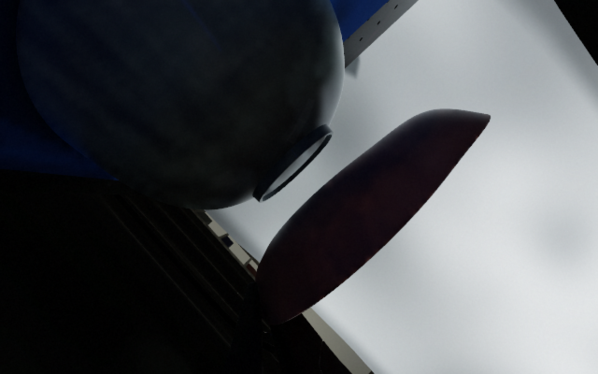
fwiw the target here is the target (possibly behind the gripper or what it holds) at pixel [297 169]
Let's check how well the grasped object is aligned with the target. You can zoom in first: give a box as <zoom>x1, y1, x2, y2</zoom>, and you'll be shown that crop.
<zoom>200, 100, 450, 350</zoom>
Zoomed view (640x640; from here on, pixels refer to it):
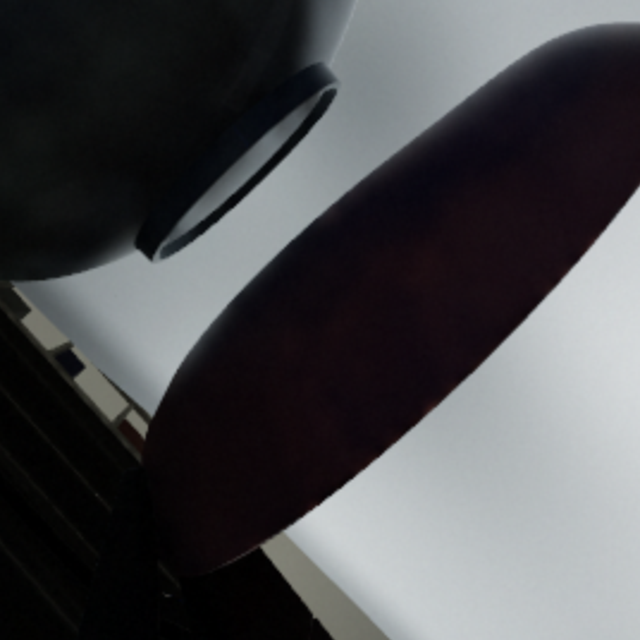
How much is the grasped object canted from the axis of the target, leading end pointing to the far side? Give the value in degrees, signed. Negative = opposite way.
9
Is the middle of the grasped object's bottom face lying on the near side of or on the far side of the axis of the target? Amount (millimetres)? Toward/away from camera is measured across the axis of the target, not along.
Unclear from this view: somewhere between 1.0 mm to the far side and 19.0 mm to the far side. A closer look or another angle would help.
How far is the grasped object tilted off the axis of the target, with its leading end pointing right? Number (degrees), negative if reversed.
0
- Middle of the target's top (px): (249, 176)
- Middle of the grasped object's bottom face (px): (331, 242)
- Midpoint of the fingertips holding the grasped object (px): (160, 473)
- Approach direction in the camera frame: [-0.69, -0.73, 0.05]
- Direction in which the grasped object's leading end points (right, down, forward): [-0.66, -0.72, 0.21]
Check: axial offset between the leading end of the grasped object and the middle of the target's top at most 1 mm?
No
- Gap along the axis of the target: 23.4 mm
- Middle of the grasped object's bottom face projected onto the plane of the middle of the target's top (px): (261, 168)
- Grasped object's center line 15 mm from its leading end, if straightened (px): (377, 290)
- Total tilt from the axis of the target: 9°
